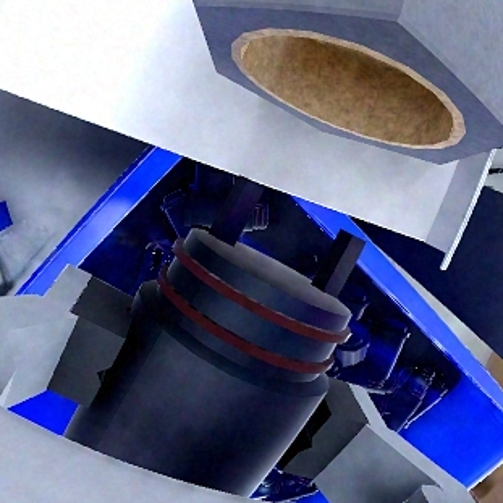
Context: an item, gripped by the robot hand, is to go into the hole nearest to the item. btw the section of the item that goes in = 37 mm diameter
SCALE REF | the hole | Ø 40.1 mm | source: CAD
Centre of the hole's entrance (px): (345, 98)
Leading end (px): (304, 209)
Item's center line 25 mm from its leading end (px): (240, 324)
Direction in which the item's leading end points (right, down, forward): [0.47, -0.88, 0.06]
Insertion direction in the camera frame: [0.39, -0.92, 0.08]
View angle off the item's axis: 87 degrees
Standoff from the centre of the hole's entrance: 20.4 mm
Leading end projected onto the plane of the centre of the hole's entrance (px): (342, 110)
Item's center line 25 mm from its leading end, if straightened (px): (251, 329)
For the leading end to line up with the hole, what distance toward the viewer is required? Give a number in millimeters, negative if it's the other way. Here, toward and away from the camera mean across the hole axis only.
+7.6
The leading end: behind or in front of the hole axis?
Behind
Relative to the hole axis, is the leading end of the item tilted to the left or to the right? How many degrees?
5 degrees right
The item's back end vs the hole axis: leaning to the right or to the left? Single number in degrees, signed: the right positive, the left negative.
-5
